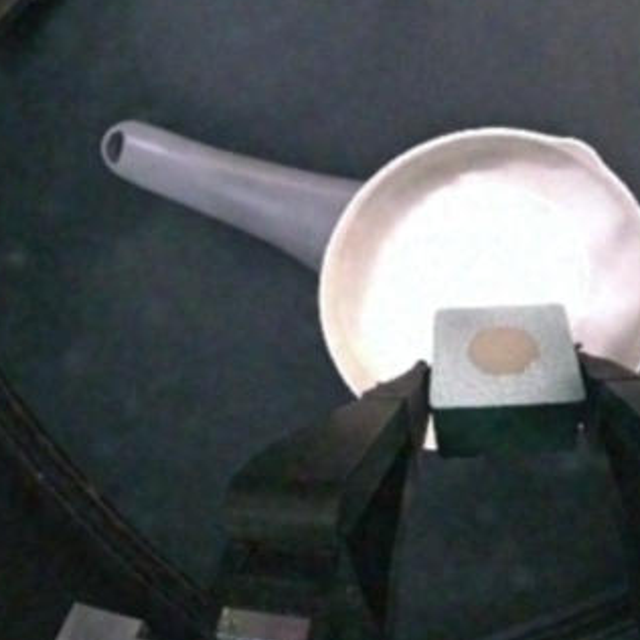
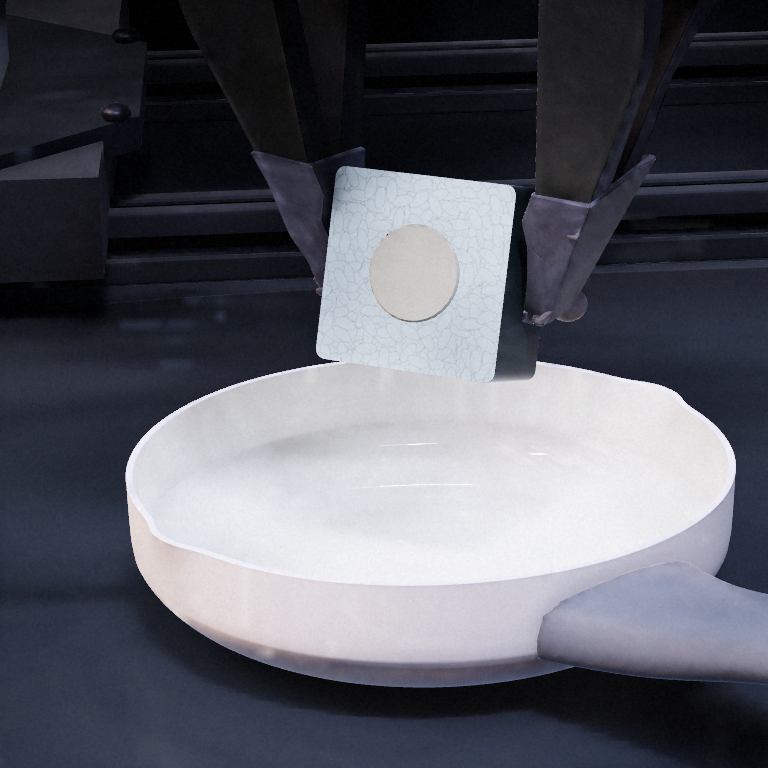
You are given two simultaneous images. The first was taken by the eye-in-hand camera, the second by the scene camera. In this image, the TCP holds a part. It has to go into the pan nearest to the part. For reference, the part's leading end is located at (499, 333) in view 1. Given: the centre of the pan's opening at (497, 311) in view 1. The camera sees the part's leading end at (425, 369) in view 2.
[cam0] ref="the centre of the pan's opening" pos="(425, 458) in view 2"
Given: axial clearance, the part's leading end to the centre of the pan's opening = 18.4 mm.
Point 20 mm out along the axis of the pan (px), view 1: (500, 336)
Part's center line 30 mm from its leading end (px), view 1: (506, 411)
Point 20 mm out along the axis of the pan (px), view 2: (424, 361)
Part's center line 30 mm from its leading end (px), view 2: (443, 213)
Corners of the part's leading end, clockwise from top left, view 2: (315, 357), (361, 356), (534, 381), (493, 384)
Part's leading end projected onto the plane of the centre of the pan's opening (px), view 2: (426, 459)
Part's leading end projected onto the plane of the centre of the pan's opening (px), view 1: (496, 310)
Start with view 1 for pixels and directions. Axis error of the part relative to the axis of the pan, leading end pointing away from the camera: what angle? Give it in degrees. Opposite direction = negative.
-18
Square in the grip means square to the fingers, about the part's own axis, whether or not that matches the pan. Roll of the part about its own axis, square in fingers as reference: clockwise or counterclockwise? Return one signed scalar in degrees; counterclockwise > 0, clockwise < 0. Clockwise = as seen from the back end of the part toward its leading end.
-1
